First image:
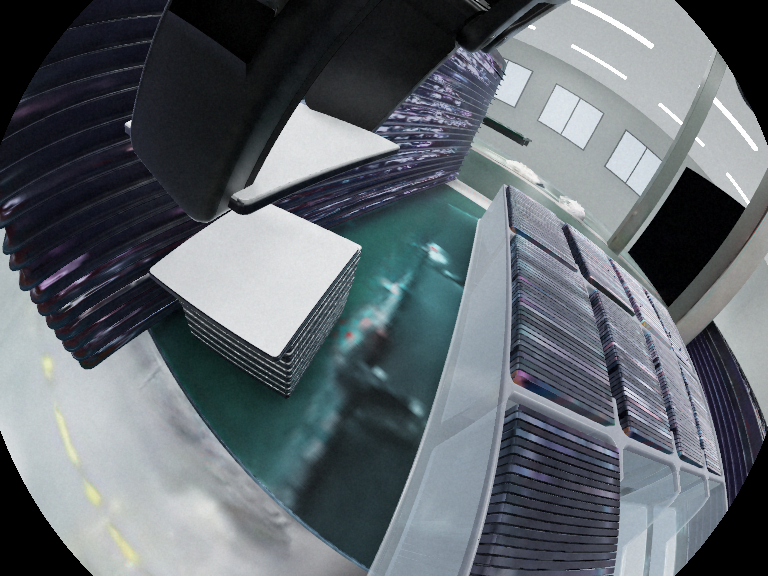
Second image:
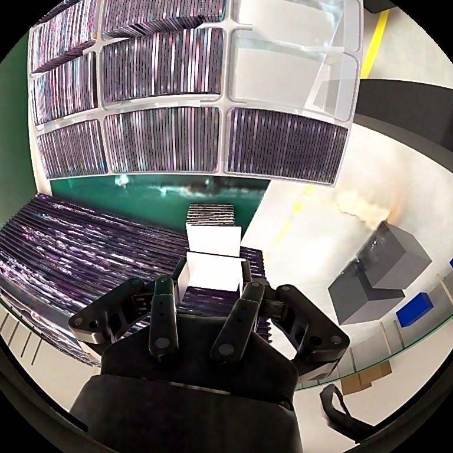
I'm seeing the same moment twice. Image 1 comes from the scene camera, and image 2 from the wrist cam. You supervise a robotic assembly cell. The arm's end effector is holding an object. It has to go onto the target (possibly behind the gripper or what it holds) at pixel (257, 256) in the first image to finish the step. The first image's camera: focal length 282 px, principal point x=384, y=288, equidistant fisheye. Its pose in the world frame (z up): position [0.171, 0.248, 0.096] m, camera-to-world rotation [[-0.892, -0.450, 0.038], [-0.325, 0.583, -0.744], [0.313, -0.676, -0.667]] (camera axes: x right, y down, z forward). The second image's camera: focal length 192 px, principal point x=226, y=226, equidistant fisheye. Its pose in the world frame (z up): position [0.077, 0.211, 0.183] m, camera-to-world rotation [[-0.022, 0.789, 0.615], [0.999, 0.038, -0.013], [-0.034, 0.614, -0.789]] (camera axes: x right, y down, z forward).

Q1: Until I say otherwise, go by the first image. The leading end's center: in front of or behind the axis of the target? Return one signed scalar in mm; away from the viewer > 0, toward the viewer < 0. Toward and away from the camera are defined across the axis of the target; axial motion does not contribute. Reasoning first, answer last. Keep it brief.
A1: The first image: leading end at x=263, y=132, target at x=257, y=256
The second image: leading end at x=214, y=272, target at x=216, y=243
Let g be the gap along the axis, d the offset away from the first image's camera, and s the offset to the right in the first image
s ≈ -1.0 mm
In the first image it looks 26.8 mm out along the axis: 0.75 g + 0.66 d + 0.01 s = 26.8
In the second image it looks 0.4 mm across the axis (right is positive): -0.72 d - 0.69 s = 0.4
Solving: g = 35.4 mm, d = 0.4 mm
=> 0.4
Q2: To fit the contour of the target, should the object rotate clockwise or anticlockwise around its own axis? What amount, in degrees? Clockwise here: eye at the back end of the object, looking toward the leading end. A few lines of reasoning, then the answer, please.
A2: Across its leading end, its midline runs from x=162, y=161 to x=328, y=121
Matched to the target, that would run from x=171, y=166 to x=319, y=118
So it's rolled about 8° clockwise
=> anticlockwise, 8°
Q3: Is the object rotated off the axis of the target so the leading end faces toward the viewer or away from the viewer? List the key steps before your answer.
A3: Leading end at x=263, y=132
10 mm back along its center line: x=272, y=88
If it were straight, that would be at x=271, y=87
The difference has a component of 0.2 px toward the viewer
At about 0.67 px/mm, that's 0.2 / 0.67 = 0.3 mm
Its back end leans asin(0.3 / 10) = 2° that way, so its leading end points away from the viewer
=> away
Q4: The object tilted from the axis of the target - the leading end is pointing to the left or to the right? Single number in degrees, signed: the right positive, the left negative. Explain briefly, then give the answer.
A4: Leading end at x=263, y=132
10 mm back along its center line: x=272, y=88
If it were straight, that would be at x=271, y=87
The difference has a component of 1.3 px to the right
At about 4.85 px/mm, that's 1.3 / 4.85 = 0.3 mm
Its back end leans asin(0.3 / 10) = 2° that way, so its leading end points to the left
=> -2
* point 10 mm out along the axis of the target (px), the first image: x=258, y=227
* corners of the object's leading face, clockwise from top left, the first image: x=123, y=132, x=273, y=101, x=398, y=154, x=243, y=219
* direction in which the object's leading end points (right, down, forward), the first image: [-0.35, 0.65, 0.67]
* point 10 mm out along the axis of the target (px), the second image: x=215, y=250
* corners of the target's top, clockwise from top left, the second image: x=190, y=225, x=241, y=226, x=239, y=259, x=195, y=258
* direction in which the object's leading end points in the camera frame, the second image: [0.03, -0.58, 0.81]
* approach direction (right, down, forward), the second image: [0.03, -0.61, 0.79]
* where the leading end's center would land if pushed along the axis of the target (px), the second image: x=216, y=244
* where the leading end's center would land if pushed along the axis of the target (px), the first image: x=254, y=255
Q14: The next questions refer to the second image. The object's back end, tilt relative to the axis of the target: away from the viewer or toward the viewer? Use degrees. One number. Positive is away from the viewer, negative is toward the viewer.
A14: -2
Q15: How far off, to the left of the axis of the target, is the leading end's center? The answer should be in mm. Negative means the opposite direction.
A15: -0.4
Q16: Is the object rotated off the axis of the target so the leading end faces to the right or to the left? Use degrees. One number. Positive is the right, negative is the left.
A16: 0
